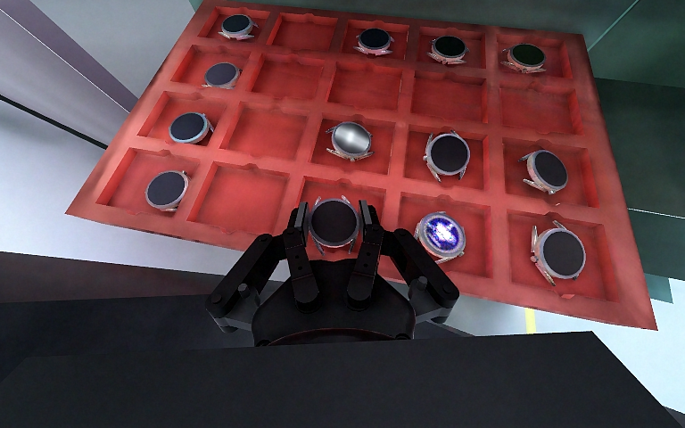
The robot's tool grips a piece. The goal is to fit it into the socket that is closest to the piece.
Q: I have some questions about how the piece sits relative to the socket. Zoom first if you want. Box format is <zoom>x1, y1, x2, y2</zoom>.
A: <zoom>230, 100, 460, 330</zoom>
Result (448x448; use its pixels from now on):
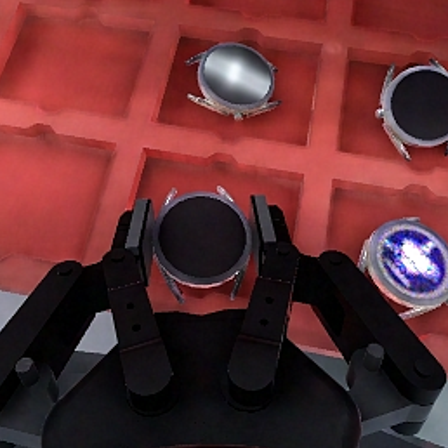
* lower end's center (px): (201, 243)
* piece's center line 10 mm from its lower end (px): (202, 235)
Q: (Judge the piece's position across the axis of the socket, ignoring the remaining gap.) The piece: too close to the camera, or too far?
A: Too close
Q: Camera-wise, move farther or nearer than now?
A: Farther
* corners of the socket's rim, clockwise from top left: (144, 140), (306, 166), (285, 314), (104, 279)
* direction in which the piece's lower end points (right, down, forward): [-0.10, 0.39, 0.91]
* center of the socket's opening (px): (209, 221)
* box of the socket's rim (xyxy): [104, 140, 306, 314]
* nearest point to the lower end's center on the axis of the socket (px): (208, 211)
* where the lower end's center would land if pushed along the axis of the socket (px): (203, 251)
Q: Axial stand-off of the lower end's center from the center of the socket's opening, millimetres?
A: Can't tell exactly at this size: about 0 to 22 mm. A closer look would settle it.
